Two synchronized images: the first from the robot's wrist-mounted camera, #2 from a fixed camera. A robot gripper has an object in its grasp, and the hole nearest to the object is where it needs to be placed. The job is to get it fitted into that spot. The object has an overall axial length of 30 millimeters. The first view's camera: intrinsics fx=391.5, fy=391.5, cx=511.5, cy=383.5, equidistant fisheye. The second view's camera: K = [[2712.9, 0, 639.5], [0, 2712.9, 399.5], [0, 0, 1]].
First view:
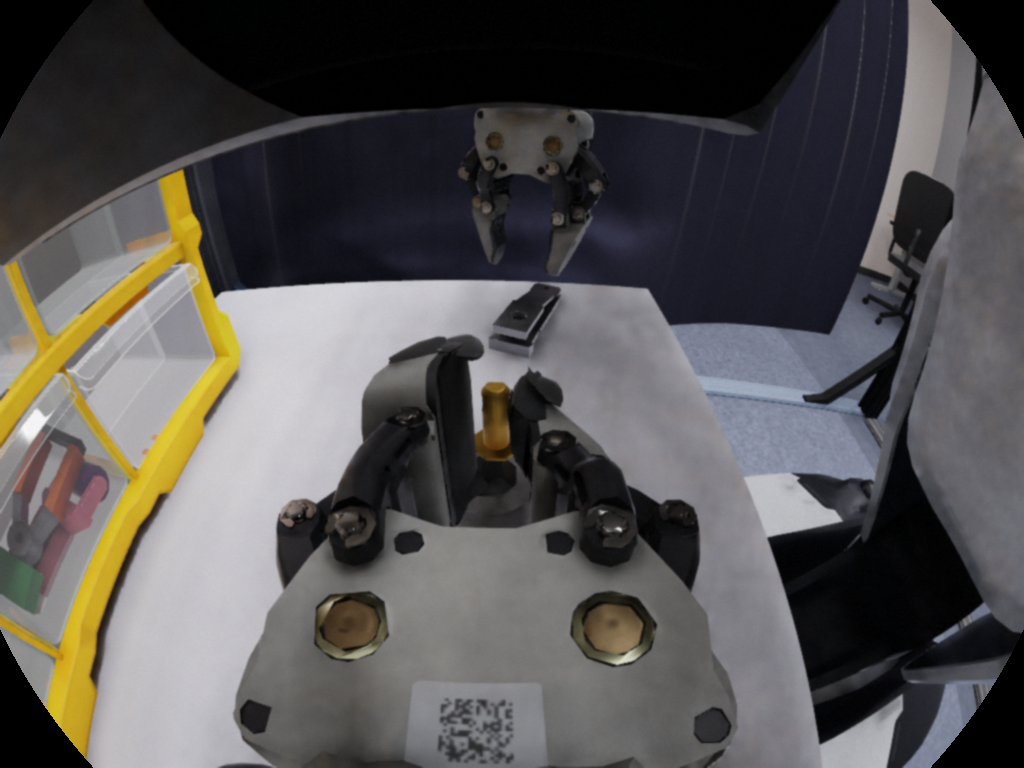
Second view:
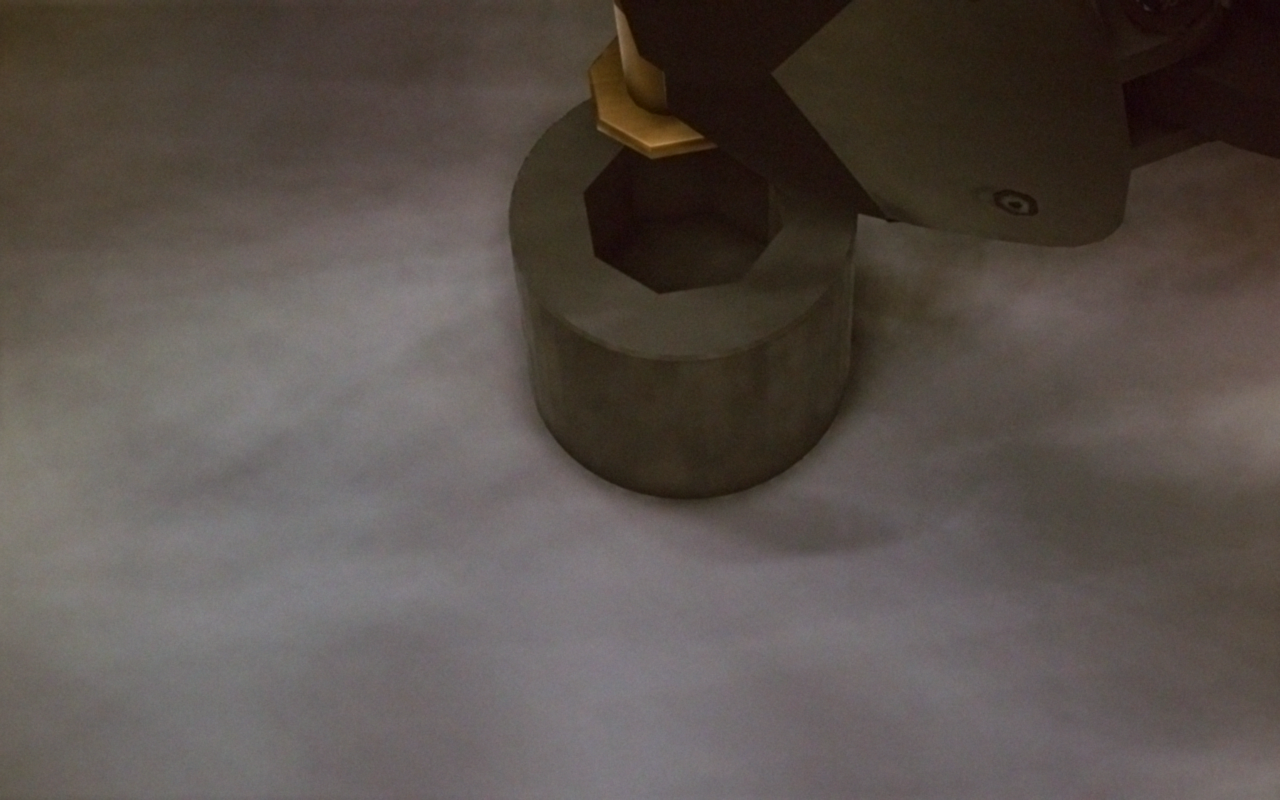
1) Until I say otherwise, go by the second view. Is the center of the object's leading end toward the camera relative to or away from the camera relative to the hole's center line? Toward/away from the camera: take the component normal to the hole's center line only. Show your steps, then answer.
The second view: lower end at (671, 91), hole at (682, 210)
The first view: lower end at (496, 444), hole at (490, 474)
Let g be the gap along the axis, d the offset away from the second view's camera, and s the offset to the right in the second view
s ≈ -0.6 mm
In the second view it looks 13.4 mm out along the axis: 0.58 g + 0.82 d = 13.4
In the first view it looks 11.8 mm out along the axis: 0.59 g - 0.15 d - 0.79 s = 11.8
Solving: g = 19.8 mm, d = 2.3 mm
=> Away

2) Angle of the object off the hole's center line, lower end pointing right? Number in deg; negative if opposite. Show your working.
Lower end at (671, 91)
10 mm back along its center line: (665, 37)
If it were straight, that would be at (669, 35)
The difference has a component of 4.2 px left
At about 9.13 px/mm, that's 4.2 / 9.13 = 0.5 mm
Its upper end leans asin(0.5 / 10) = 3° that way, so its lower end points right
=> 3

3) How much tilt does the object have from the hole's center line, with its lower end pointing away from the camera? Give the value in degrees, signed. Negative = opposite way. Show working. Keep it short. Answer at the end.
If it were straight, the object would be seen about 38° from end-on
It's seen about 36° from end-on
Its upper end leans 38 - 36 = 2° toward the camera, so its lower end points away from the camera
=> 2
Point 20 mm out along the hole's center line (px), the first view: (490, 444)
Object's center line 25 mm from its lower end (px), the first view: (495, 395)
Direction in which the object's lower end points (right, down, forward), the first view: [-0.01, 0.79, 0.61]
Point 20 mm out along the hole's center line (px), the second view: (678, 107)
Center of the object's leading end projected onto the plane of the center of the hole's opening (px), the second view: (676, 193)
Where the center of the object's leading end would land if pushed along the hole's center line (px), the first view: (496, 474)

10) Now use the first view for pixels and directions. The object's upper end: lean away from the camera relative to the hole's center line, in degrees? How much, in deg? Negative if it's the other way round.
3
